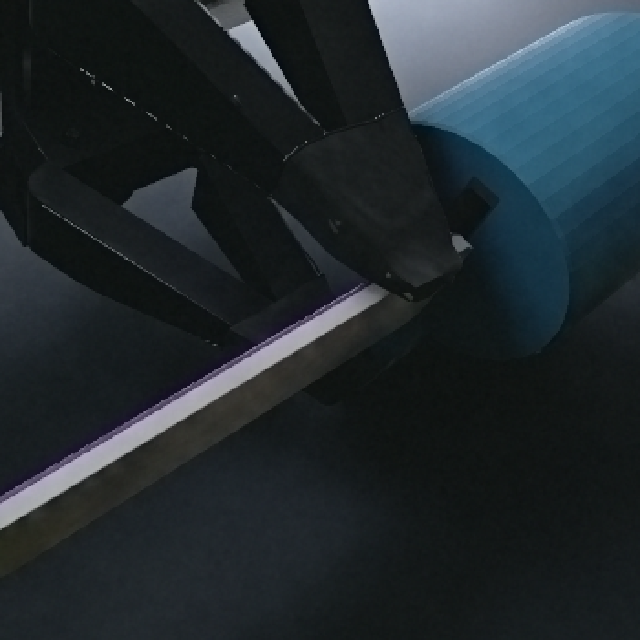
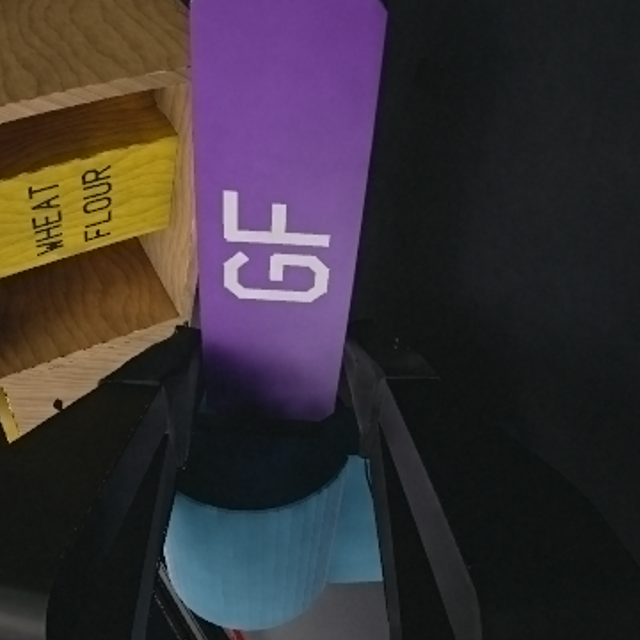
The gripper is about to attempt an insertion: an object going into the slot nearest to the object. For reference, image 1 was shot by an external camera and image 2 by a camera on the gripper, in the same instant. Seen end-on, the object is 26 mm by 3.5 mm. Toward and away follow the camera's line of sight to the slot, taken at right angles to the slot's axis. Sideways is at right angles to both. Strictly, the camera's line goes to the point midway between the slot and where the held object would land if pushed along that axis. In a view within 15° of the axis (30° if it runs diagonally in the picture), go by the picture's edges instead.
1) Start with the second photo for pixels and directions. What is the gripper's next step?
Tilt the object's rear end 2.9° farther from the camera, pivoting on its leading end. Shift the object 5 mm left and 2 mm closer to the camera. Then push it straight in.
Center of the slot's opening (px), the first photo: (442, 245)
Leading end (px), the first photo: (438, 274)
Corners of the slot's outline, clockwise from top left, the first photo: (468, 186), (491, 207), (419, 295), (400, 276)
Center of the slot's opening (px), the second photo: (247, 425)
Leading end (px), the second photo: (269, 412)
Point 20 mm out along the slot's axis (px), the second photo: (247, 351)
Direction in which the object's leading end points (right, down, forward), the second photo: [-0.04, 0.74, 0.67]
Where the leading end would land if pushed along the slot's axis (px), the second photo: (269, 416)
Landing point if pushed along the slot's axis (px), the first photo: (442, 271)
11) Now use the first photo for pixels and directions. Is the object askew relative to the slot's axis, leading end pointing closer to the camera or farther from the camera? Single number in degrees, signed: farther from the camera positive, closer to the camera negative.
-1.2
